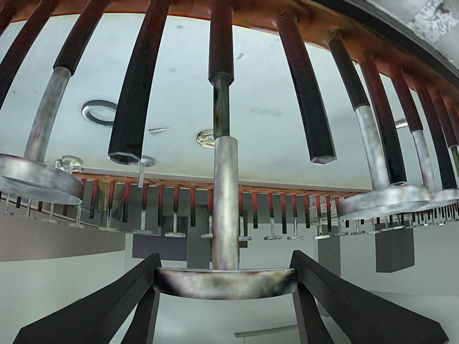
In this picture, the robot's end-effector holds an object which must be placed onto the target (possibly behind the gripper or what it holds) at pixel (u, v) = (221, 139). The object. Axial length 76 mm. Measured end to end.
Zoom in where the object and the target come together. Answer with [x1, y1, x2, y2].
[180, 120, 280, 220]
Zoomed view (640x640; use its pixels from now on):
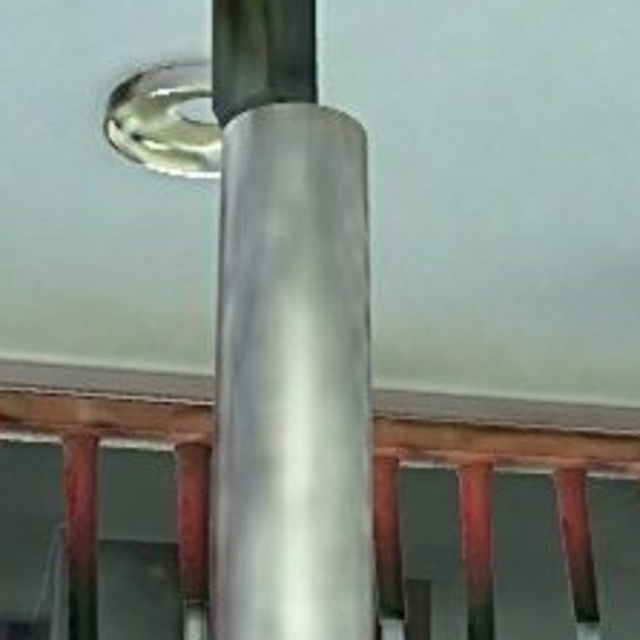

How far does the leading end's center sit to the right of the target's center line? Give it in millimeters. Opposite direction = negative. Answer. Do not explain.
2.6

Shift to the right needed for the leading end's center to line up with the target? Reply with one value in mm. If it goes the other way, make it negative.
-2.6
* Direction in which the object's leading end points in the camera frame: [0.00, -0.92, 0.38]
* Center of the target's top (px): (264, 121)

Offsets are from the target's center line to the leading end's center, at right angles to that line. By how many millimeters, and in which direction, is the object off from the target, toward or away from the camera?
1.6 mm away from the camera

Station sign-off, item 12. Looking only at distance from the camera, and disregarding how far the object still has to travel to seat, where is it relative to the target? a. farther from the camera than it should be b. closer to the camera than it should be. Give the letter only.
a
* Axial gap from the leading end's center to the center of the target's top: 0.9 mm
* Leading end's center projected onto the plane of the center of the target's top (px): (294, 130)
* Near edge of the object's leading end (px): (296, 102)
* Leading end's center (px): (294, 140)
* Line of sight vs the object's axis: 60°

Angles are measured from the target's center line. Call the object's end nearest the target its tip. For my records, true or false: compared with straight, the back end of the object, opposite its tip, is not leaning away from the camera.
True

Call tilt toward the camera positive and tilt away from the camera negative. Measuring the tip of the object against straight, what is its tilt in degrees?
-5°
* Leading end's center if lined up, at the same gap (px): (263, 131)
